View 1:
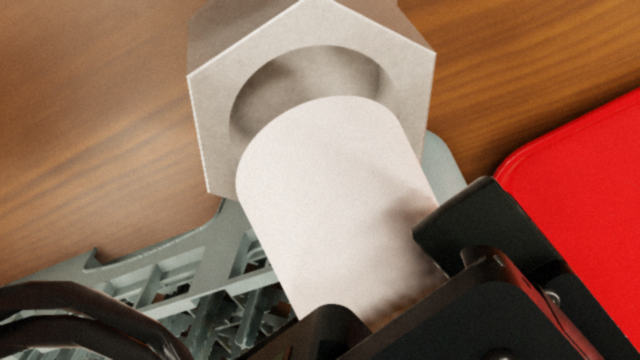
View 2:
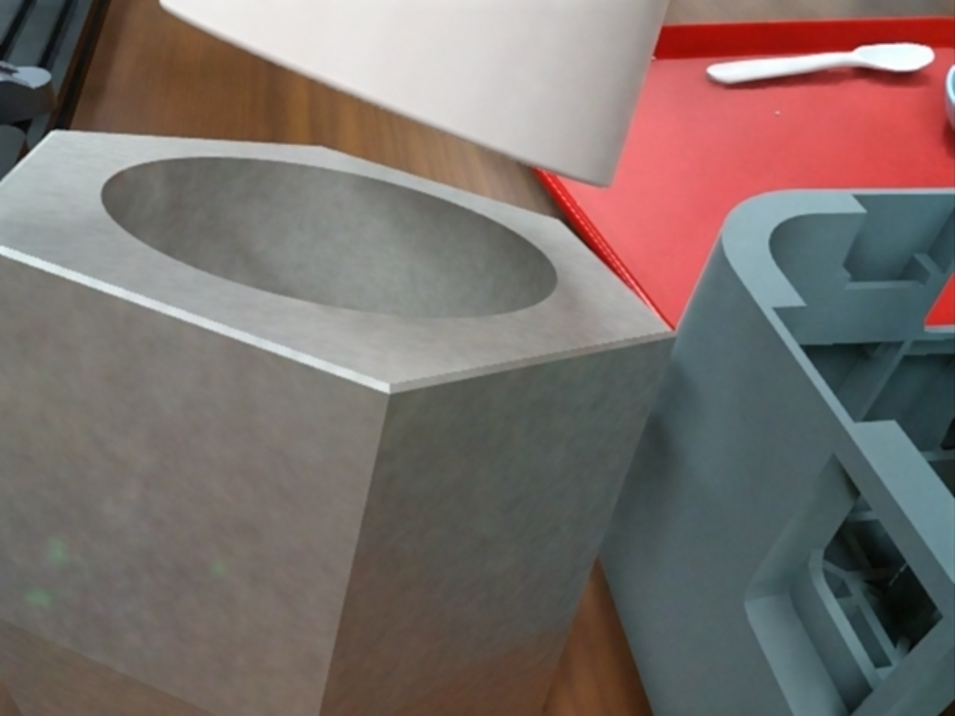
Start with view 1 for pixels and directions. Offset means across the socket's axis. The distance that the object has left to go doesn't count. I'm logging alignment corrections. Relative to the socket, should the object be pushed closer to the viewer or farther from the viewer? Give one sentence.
It should be pushed closer to the viewer.
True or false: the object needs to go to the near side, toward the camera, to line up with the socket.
True
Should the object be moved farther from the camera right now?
No
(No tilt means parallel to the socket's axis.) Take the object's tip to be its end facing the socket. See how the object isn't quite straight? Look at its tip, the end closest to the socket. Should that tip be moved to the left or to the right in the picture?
Right
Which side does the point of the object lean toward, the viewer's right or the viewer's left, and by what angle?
The viewer's left, 6°
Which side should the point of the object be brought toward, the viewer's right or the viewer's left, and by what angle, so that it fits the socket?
The viewer's right, 6°
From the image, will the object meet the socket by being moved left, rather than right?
No
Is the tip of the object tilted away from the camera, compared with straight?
No
